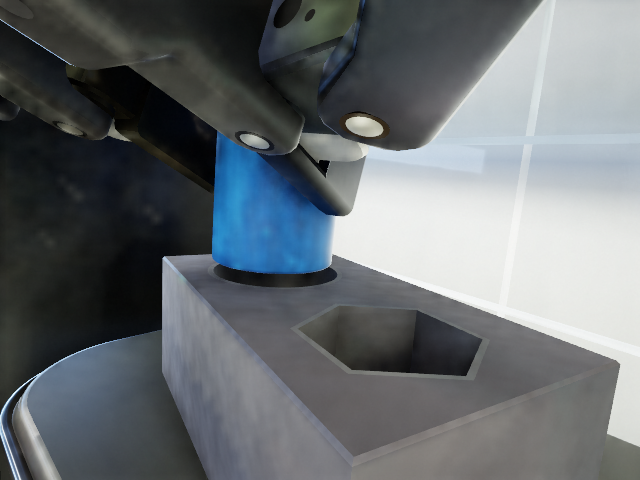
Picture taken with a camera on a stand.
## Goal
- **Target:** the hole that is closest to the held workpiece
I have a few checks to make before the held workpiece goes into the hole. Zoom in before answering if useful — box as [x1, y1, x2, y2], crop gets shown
[140, 120, 360, 340]
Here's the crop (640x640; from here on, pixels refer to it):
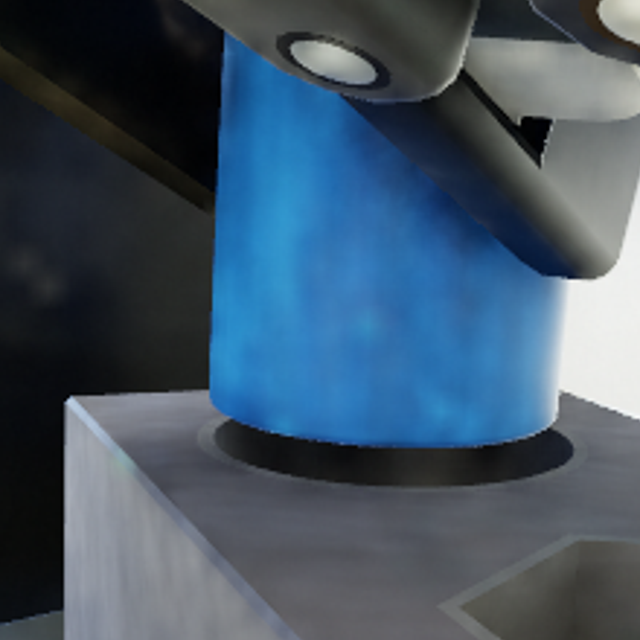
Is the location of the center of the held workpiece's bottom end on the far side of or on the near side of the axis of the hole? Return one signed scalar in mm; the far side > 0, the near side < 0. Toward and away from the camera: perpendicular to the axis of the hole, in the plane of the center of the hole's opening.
-1.7
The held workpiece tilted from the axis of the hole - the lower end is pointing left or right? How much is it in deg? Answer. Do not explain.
Left, 0.8 degrees
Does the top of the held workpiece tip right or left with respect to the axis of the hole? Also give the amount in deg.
Right, 0.8 degrees
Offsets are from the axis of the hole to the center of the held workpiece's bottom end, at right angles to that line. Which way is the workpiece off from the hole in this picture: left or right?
left
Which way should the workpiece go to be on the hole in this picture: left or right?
right
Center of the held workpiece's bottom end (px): (385, 408)
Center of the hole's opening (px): (397, 437)
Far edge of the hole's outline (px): (398, 400)
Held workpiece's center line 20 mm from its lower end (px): (399, 189)
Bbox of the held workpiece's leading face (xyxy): [208, 375, 555, 451]
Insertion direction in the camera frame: [-0.07, 0.98, 0.16]
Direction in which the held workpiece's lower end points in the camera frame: [-0.08, 0.98, 0.16]
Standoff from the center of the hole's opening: 3.2 mm
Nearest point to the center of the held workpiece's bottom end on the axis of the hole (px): (398, 404)
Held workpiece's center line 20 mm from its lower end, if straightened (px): (396, 189)
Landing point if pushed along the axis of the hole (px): (384, 441)
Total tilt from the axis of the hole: 0.8 degrees
